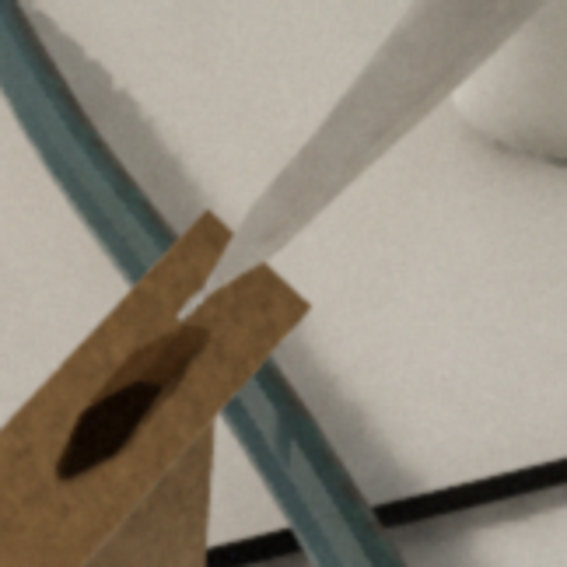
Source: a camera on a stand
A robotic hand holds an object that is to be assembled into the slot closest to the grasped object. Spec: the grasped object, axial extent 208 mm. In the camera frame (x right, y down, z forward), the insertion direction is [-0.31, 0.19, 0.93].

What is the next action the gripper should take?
Swing the object's rear end 3.1° right and 5.3° up in the image, pivoting on its leading end. Shift the object 0.0017 m left and 0.0034 m down in the image. Then push it straight in.
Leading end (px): (256, 235)
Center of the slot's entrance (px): (130, 397)
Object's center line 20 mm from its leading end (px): (356, 126)
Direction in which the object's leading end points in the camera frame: [-0.26, 0.10, 0.96]
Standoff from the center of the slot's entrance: 0.0246 m
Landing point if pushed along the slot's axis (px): (151, 357)
